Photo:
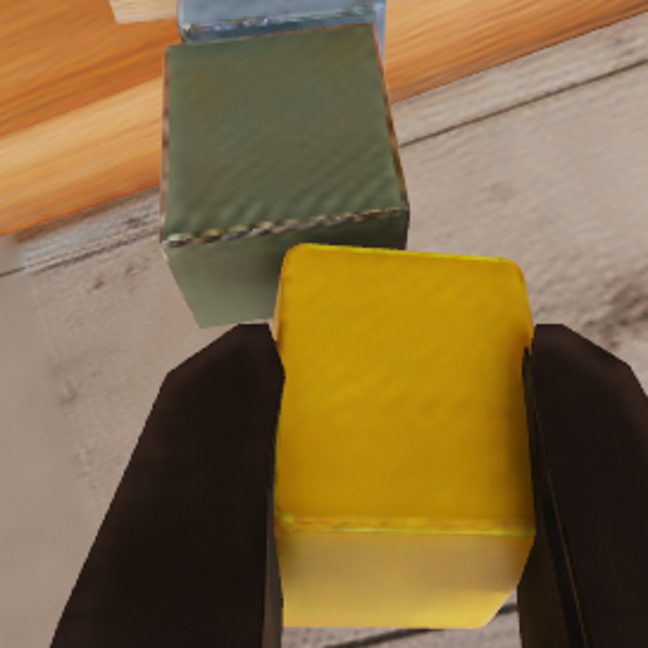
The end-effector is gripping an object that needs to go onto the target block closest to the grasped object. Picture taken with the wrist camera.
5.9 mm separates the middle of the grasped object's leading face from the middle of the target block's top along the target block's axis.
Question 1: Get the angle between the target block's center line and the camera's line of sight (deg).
68
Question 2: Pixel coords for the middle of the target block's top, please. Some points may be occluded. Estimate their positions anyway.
[294, 276]
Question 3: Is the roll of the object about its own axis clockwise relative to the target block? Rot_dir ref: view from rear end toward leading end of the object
yes
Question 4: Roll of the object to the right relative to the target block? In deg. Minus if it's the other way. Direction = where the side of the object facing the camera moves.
10
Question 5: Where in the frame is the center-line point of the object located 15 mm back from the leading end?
[389, 435]
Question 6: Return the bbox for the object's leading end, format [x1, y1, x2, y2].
[265, 237, 521, 373]
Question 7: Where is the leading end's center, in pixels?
[385, 312]
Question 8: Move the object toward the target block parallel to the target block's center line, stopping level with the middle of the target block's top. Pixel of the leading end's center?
[378, 267]
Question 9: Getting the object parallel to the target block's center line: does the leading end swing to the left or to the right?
left
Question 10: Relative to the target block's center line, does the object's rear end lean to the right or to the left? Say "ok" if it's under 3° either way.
left
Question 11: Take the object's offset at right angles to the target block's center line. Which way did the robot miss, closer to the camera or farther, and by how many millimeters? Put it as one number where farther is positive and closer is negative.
+1.5 mm
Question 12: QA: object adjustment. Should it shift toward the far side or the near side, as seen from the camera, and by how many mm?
Near side, 1.5 mm
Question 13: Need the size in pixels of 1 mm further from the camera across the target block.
3.0
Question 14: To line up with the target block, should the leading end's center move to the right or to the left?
left
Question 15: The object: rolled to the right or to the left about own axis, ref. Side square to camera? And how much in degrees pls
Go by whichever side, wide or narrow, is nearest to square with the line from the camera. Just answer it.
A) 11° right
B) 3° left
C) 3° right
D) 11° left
A
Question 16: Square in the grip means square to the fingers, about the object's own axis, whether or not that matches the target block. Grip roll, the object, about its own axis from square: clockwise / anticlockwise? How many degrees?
8° clockwise
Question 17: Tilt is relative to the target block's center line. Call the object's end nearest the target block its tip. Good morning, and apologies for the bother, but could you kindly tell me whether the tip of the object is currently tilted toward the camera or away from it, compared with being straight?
Away
